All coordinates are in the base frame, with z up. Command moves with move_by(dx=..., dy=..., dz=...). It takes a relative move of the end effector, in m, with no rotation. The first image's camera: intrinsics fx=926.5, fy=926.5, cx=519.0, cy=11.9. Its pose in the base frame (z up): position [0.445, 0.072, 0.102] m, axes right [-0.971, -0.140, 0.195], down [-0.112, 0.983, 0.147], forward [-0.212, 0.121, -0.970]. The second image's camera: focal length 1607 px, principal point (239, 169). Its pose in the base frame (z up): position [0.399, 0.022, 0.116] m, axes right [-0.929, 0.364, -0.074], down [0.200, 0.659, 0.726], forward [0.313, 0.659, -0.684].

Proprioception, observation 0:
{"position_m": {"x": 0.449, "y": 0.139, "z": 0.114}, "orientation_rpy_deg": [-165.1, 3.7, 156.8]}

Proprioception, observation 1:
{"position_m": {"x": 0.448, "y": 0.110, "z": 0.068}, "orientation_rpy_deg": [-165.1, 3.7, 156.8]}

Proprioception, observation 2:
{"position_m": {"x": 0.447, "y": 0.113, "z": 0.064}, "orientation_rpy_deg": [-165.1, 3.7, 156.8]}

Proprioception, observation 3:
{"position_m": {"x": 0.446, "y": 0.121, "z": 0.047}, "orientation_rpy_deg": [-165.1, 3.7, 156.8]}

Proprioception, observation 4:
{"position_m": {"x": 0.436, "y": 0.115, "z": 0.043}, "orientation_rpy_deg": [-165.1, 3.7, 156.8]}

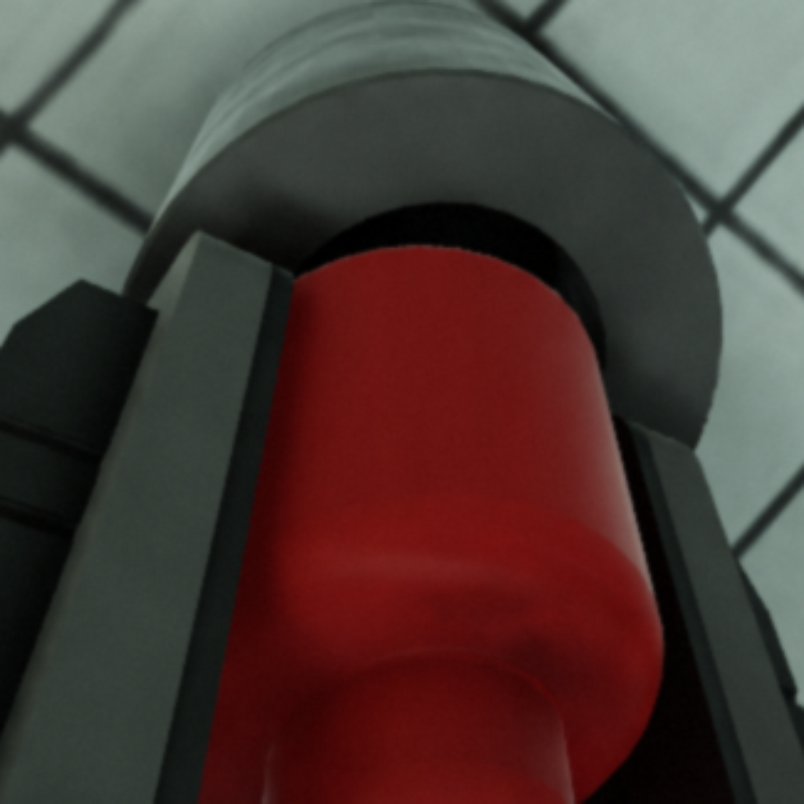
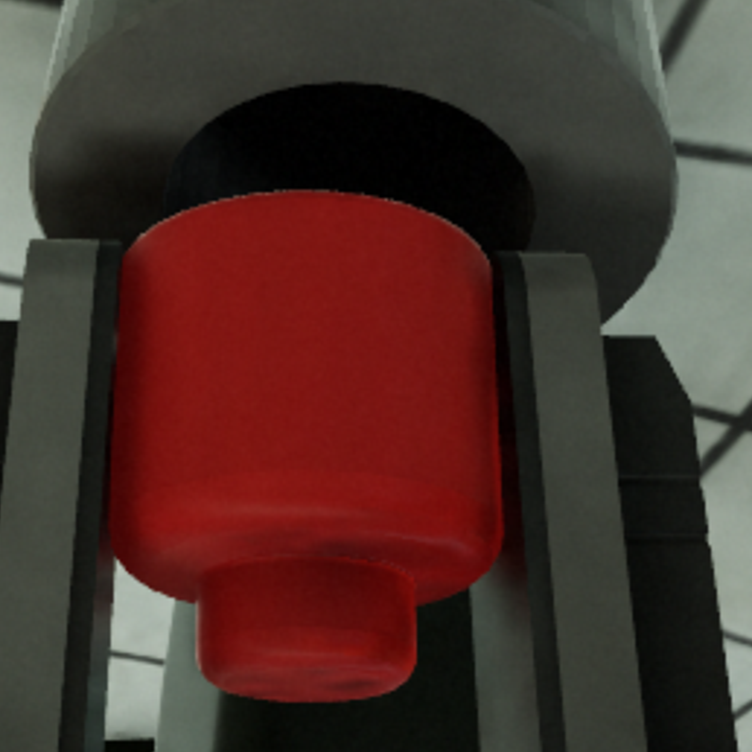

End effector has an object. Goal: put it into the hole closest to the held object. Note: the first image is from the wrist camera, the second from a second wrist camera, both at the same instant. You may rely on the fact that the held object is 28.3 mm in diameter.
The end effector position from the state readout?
{"x": 0.436, "y": 0.115, "z": 0.043}
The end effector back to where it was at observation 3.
move_by(dx=0.010, dy=0.006, dz=0.004)
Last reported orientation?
[-165.1, 3.7, 156.8]
